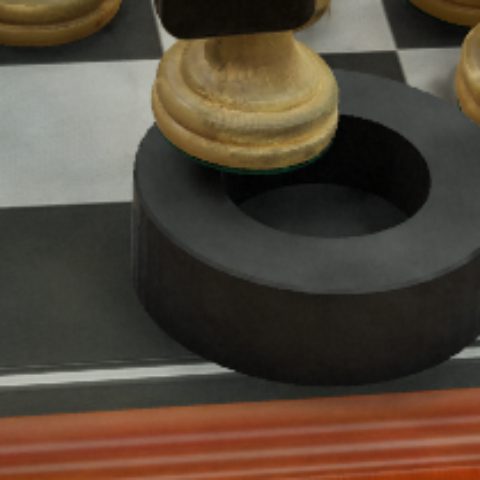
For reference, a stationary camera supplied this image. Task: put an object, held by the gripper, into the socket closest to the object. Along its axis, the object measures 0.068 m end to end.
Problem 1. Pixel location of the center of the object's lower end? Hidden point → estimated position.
[243, 118]

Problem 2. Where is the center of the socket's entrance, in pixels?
[324, 173]

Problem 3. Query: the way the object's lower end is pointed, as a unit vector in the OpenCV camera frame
[-0.15, 0.77, 0.62]

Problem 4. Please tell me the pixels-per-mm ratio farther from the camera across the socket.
3.8

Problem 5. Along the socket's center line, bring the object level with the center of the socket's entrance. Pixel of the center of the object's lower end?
[241, 160]

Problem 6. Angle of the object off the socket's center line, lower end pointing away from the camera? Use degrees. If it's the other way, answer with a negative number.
0

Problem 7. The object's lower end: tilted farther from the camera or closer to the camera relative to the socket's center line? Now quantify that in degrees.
0°

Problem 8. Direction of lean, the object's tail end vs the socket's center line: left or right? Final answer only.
right

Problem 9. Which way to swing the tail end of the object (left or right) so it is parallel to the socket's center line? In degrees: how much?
3° left

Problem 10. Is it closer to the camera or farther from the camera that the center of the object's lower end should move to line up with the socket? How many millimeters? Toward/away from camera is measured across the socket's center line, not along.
1.9 mm closer
